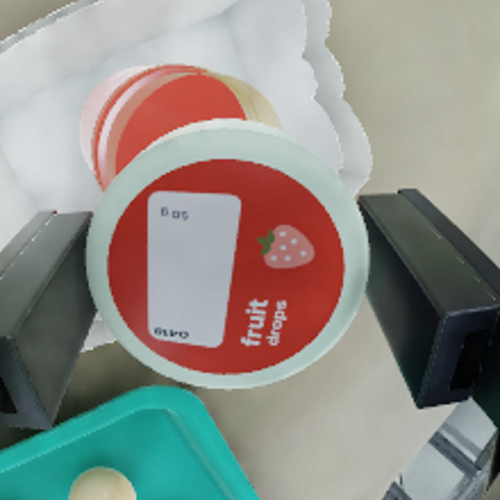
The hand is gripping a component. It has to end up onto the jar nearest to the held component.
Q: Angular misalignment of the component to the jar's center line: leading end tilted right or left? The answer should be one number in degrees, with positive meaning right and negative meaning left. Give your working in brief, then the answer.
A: Leading end at [227, 244]
10 mm back along its center line: [227, 263]
If it were straight, that would be at [248, 262]
The difference has a component of 19.1 px left
At about 4.58 px/mm, that's 19.1 / 4.58 = 4.2 mm
Its back end leans asin(4.2 / 10) = 25° that way, so its leading end points right
Final answer: 25
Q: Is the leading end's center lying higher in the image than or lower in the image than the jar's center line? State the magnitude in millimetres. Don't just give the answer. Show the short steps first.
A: Leading end at [227, 244], jar at [207, 165]
Gap along the axis ≈ 20.0 mm
Pushed straight on, it lands at [196, 217]
Its miss has a component of 49.5 px down in the image
Scale that way ≈ 3.72 px/mm
Offset = 49.5 / 3.72 = 13.3 mm
Final answer: lower, 13.3 mm
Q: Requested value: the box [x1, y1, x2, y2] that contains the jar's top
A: [116, 72, 287, 252]
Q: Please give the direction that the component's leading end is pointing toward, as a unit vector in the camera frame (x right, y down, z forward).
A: [-0.01, -0.34, 0.94]
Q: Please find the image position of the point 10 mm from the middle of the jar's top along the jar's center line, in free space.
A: [223, 174]
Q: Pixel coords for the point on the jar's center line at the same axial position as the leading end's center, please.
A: [242, 184]
